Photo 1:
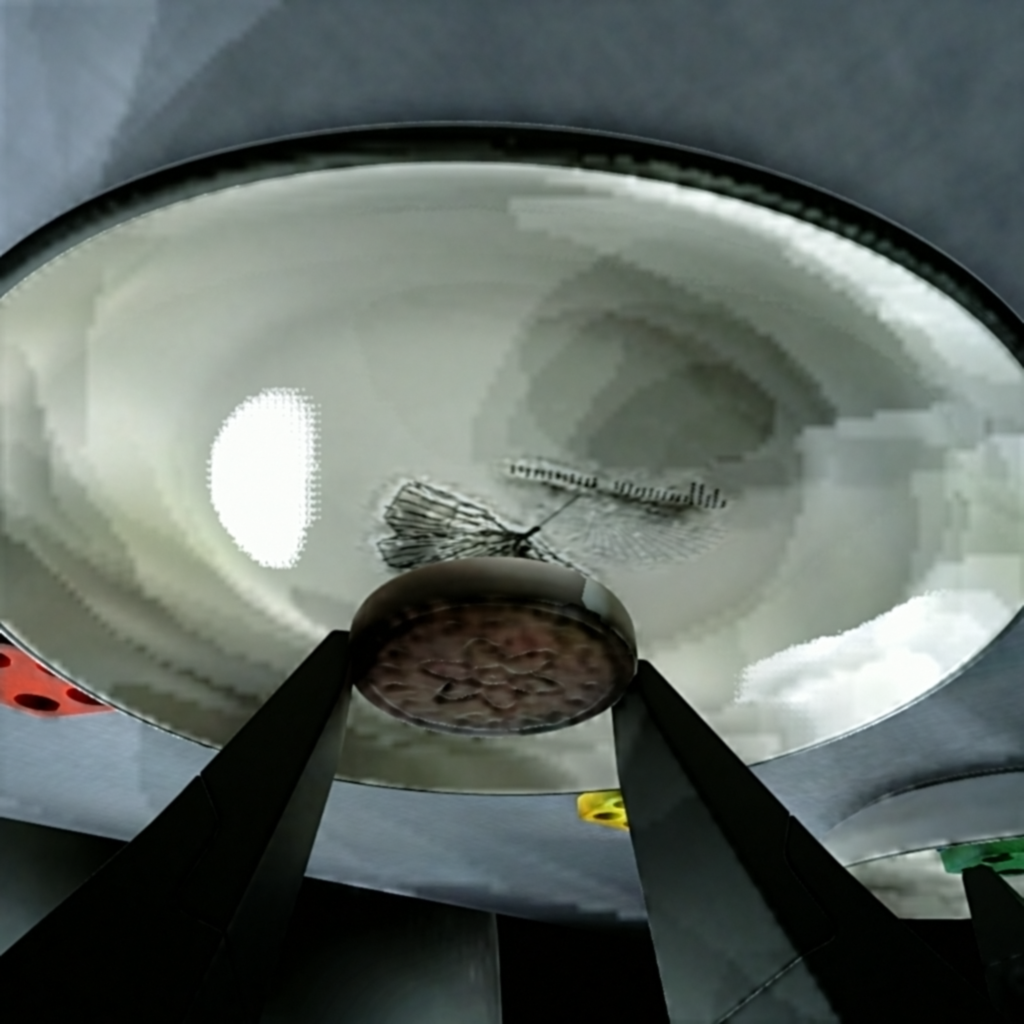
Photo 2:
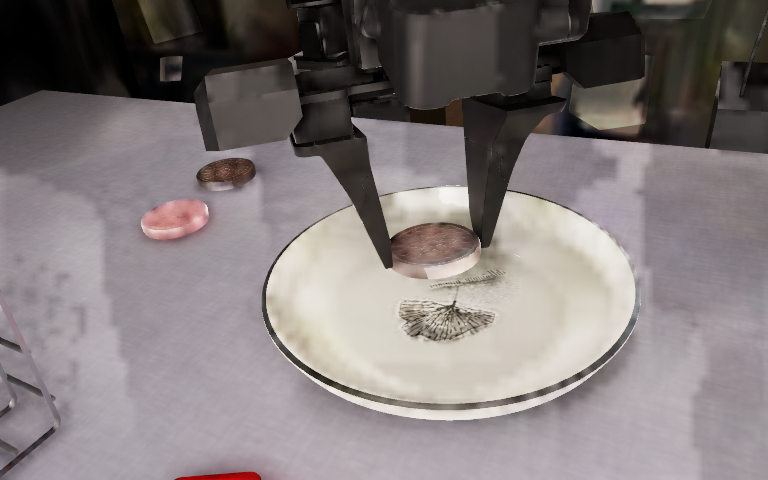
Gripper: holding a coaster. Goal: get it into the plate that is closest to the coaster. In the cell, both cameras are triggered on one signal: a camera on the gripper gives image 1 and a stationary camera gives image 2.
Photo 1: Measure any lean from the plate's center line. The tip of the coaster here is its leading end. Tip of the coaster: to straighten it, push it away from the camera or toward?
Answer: Toward

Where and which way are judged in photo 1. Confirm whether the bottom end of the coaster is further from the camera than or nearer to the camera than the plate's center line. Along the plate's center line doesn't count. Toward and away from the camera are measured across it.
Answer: Nearer

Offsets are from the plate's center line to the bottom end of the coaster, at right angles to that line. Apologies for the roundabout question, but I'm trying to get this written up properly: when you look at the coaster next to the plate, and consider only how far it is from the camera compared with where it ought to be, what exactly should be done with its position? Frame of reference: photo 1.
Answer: Move it farther from the camera

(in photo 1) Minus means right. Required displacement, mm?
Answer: -1 mm

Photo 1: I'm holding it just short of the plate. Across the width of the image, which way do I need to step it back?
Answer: To the right.
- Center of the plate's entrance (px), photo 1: [496, 648]
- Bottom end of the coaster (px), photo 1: [492, 637]
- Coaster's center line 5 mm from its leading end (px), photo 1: [492, 663]
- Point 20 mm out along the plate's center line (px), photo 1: [494, 759]
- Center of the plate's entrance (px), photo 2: [443, 269]
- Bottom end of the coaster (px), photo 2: [433, 255]
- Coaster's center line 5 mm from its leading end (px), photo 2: [432, 247]
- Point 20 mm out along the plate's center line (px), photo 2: [441, 235]
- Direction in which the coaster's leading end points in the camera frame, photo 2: [0.11, 0.88, 0.47]
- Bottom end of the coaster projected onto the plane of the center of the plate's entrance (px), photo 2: [433, 260]
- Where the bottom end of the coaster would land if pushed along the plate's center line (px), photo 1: [493, 622]
